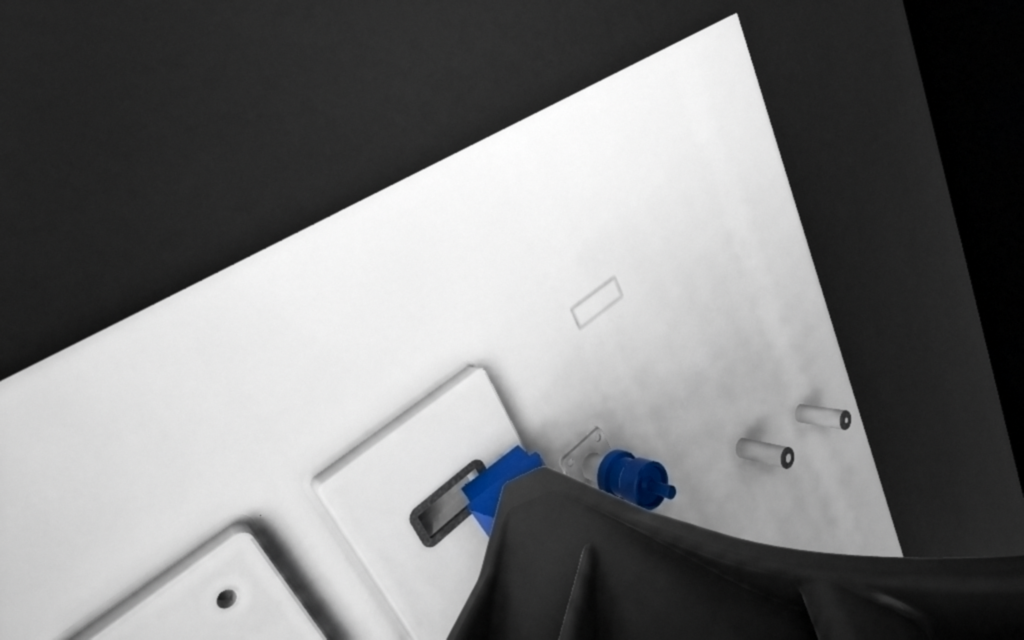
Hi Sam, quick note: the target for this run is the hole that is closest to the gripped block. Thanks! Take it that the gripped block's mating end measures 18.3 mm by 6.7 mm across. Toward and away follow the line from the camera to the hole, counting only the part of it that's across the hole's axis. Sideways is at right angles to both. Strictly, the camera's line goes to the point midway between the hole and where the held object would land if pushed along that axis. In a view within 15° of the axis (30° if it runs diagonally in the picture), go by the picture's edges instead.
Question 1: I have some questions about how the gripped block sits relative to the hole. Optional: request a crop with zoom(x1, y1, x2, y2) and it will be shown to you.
zoom(410, 360, 630, 580)
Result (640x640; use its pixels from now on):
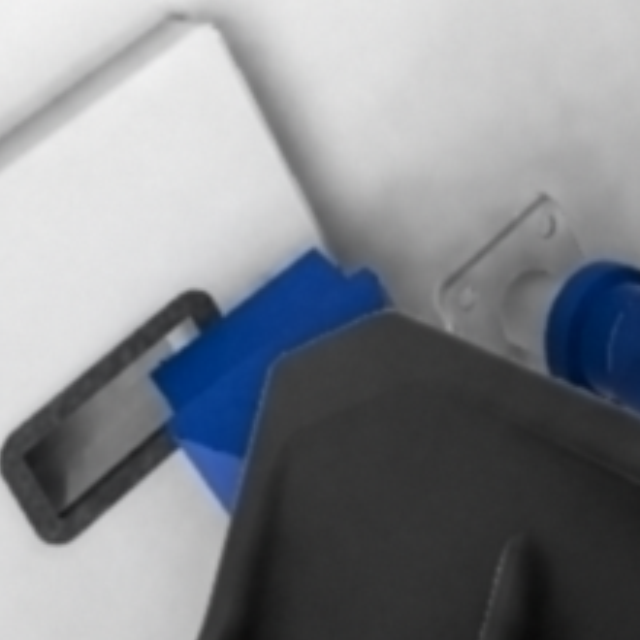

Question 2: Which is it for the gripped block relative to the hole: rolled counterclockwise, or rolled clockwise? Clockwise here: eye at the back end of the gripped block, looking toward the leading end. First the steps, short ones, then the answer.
Across its leading end, its midline runs from (166, 401) to (331, 273)
Matched to the hole, that would run from (162, 394) to (335, 280)
So it's rolled about 5° counterclockwise
So: Counterclockwise

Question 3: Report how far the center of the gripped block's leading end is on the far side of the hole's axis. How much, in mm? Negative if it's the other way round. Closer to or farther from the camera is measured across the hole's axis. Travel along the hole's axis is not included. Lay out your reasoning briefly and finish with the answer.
Leading end at (250, 336), hole at (128, 414)
Gap along the axis ≈ 2.9 mm
Pushed straight in, it lands at (232, 329)
Its miss has a component of 57.5 px away from the camera
Scale that way ≈ 9.41 px/mm
Offset = 57.5 / 9.41 = 6.1 mm
So: +6.1

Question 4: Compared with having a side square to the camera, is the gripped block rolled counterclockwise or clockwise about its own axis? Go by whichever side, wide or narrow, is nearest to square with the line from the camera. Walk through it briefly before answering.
Across its leading end, its midline runs from (166, 401) to (331, 273)
Square to the camera, that would run from (173, 410) to (324, 264)
So it's rolled about 7° clockwise
So: Clockwise

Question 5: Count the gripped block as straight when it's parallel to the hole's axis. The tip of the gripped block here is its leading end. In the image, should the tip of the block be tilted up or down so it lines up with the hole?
down

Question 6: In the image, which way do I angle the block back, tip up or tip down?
Tip down

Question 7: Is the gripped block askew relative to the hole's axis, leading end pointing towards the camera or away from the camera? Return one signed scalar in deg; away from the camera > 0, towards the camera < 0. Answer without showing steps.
+3

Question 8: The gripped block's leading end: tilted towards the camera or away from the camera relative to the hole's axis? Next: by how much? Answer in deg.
3° away
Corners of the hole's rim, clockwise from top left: (20, 454), (193, 311), (229, 376), (60, 522)
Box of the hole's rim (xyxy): [20, 311, 229, 522]
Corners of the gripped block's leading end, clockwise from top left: (147, 374), (314, 246), (347, 300), (184, 427)
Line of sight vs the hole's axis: 33°
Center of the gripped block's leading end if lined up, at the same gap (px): (144, 423)
